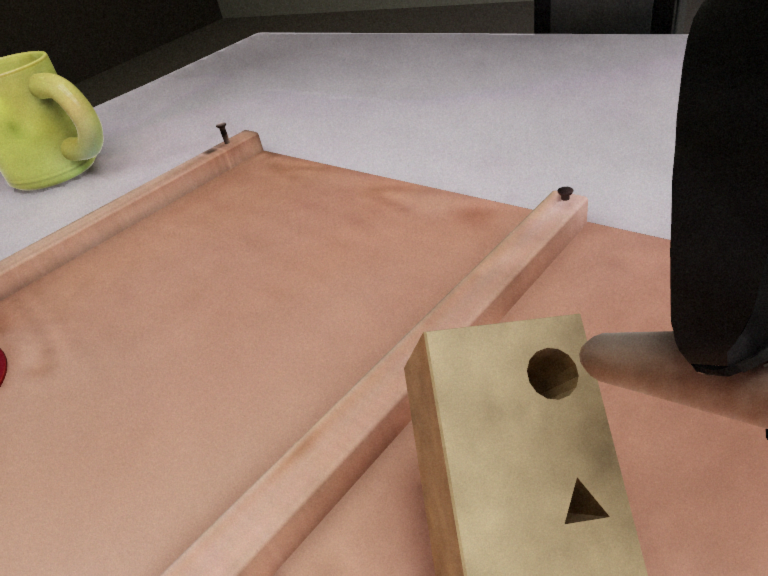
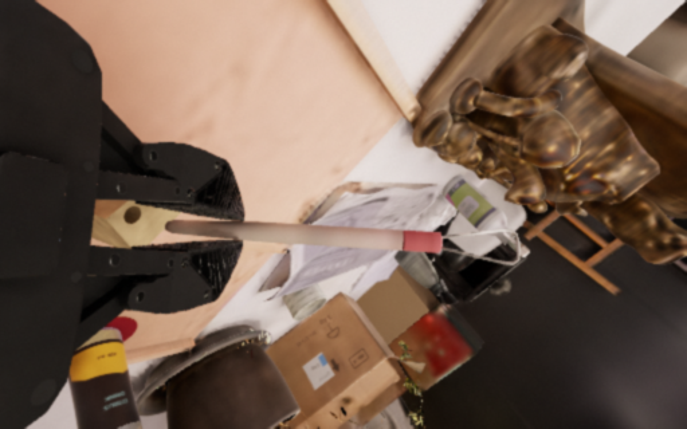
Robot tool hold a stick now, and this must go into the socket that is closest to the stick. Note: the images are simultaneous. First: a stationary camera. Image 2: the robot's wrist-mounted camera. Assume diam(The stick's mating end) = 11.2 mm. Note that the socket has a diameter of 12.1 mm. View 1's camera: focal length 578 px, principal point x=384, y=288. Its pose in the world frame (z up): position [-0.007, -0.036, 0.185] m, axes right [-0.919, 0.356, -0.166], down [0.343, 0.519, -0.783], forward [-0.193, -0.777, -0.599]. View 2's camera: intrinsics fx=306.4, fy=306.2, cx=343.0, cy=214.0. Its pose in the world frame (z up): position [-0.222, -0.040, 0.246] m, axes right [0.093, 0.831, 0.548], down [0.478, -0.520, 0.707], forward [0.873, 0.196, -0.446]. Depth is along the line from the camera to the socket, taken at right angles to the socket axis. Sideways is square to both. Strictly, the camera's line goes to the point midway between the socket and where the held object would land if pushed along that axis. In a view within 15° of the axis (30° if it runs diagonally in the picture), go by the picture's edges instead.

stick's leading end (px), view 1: x=595, y=356
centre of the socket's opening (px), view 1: x=552, y=373
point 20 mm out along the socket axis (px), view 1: x=588, y=354
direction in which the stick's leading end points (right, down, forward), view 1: [-0.12, 0.06, 0.99]
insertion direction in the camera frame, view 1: [-0.08, 0.33, 0.94]
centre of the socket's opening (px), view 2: x=132, y=215
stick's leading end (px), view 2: x=168, y=226
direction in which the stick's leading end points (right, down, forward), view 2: [-1.00, -0.05, 0.07]
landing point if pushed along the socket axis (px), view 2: x=136, y=215
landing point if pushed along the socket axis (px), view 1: x=546, y=381

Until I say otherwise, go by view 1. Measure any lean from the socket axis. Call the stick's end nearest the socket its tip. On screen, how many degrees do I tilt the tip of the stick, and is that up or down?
16°, down

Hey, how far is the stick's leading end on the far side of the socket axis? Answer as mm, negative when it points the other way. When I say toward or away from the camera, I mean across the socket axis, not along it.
-2.2

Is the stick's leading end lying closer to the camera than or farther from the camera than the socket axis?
closer
